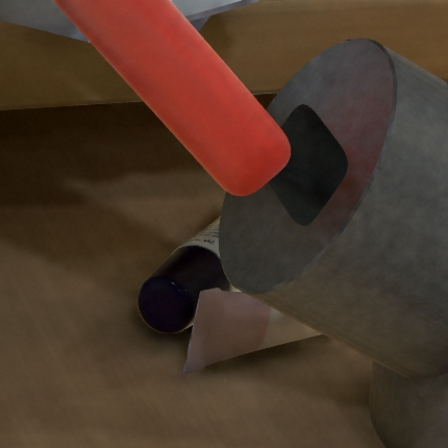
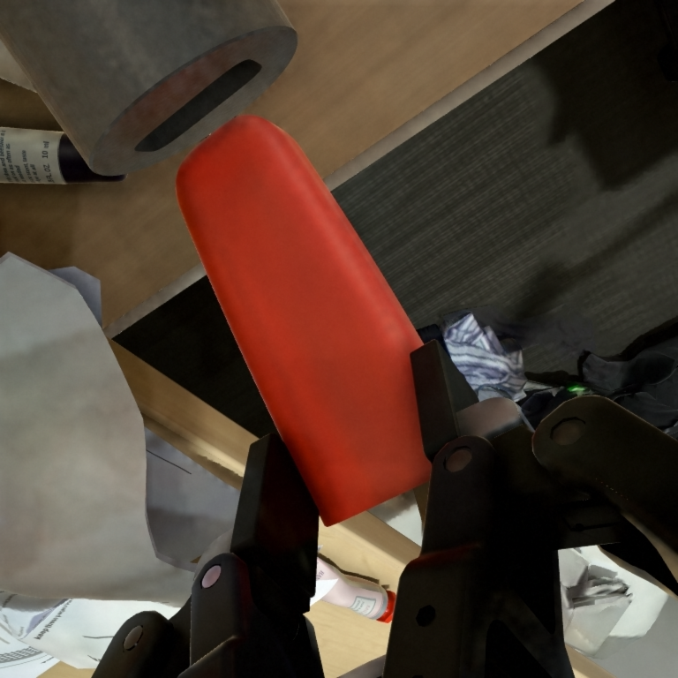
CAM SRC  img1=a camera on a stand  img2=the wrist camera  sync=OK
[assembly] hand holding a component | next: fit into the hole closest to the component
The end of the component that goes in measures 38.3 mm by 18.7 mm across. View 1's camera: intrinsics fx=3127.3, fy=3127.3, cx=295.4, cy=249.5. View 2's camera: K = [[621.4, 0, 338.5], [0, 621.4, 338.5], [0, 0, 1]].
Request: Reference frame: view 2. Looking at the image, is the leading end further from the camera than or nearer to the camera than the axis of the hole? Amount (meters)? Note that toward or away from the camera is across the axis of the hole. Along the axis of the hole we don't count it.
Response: 0.0061 m further
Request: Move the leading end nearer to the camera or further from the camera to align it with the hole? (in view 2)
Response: Nearer
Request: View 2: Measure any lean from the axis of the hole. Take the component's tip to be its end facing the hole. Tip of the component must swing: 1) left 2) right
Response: 1
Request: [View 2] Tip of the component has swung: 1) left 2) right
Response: 2
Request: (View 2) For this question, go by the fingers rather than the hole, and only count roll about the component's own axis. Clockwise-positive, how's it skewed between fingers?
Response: -2.5°
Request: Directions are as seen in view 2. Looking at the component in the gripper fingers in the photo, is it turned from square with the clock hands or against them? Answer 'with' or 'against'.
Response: against
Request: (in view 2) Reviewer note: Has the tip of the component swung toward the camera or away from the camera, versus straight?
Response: The tip has swung 16.9° away from the camera.
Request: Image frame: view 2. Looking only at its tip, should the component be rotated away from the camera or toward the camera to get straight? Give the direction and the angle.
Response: Toward the camera, 16.9°
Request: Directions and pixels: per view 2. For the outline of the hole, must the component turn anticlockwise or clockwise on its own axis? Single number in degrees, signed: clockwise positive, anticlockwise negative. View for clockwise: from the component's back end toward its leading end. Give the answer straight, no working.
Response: 2.3
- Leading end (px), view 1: [260, 166]
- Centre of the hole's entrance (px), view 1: [303, 163]
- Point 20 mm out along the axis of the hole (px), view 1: [233, 124]
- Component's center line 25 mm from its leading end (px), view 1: [194, 92]
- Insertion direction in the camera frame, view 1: [0.78, 0.42, 0.46]
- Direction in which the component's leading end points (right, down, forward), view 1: [0.57, 0.64, 0.51]
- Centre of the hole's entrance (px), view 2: [198, 108]
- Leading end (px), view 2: [218, 138]
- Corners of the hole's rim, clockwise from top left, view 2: [126, 151], [244, 56], [267, 67], [159, 151]
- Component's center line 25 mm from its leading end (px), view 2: [258, 214]
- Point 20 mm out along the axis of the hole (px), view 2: [241, 173]
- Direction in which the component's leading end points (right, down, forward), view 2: [-0.47, -0.87, 0.14]
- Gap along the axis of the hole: 0.0077 m
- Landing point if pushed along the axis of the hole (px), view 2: [201, 113]
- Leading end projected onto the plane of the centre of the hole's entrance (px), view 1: [287, 181]
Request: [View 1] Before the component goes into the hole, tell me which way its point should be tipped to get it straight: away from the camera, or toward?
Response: Toward
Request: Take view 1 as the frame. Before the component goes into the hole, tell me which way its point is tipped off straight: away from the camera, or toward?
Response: Away
